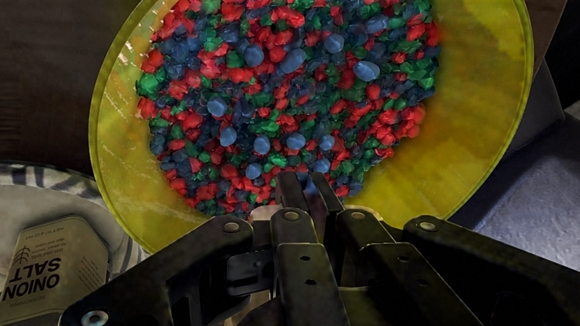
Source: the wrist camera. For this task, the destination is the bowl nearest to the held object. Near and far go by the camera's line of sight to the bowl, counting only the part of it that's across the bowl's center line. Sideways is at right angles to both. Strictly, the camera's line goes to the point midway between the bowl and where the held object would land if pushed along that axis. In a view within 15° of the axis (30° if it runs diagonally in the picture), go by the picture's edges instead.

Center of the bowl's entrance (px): (311, 158)
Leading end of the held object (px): (299, 177)
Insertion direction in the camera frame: [-0.13, -0.67, 0.73]
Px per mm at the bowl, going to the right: 2.5
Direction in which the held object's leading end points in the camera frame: [-0.03, -0.76, 0.65]
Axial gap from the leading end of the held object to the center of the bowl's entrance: 8.7 mm
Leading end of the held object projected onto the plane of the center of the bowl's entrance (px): (294, 163)
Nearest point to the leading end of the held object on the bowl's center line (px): (317, 172)
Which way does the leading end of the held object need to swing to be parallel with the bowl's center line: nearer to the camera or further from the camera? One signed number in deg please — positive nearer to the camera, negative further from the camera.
-4
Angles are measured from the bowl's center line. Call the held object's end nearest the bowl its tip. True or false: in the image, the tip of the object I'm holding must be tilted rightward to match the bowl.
False
